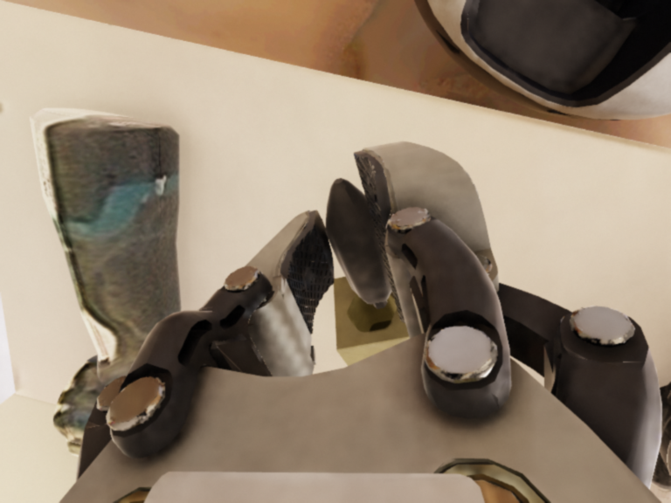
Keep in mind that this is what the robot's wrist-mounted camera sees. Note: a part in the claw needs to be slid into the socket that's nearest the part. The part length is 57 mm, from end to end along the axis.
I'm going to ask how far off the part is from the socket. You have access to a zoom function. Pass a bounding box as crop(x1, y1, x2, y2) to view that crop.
crop(210, 90, 490, 370)
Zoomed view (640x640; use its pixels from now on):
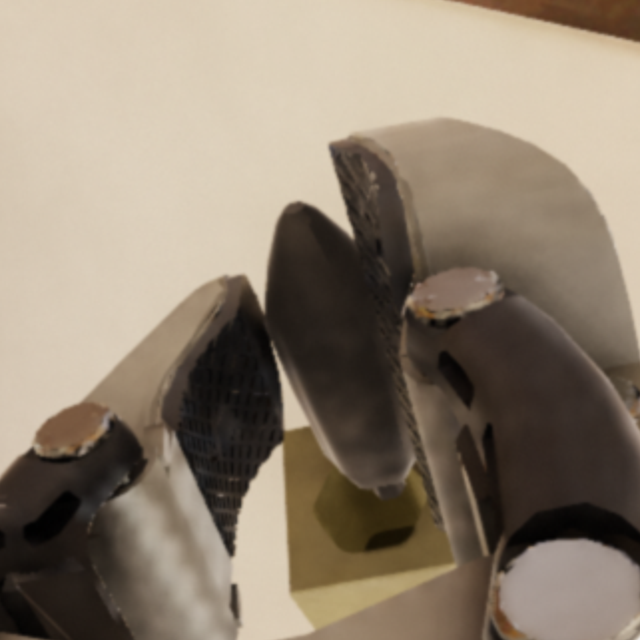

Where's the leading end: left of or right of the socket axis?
Right

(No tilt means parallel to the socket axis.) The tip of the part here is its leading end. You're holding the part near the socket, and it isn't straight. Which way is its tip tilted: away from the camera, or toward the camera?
toward

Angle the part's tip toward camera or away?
away

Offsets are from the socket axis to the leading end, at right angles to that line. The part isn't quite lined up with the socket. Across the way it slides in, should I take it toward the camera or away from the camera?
away

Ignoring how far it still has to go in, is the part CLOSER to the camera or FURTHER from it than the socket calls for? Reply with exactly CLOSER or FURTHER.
CLOSER
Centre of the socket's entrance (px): [369, 500]
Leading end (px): [389, 487]
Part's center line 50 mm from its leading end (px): [308, 250]
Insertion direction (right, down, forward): [0.30, 0.59, 0.75]
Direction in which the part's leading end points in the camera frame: [0.30, 0.74, 0.60]
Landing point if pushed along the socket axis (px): [396, 503]
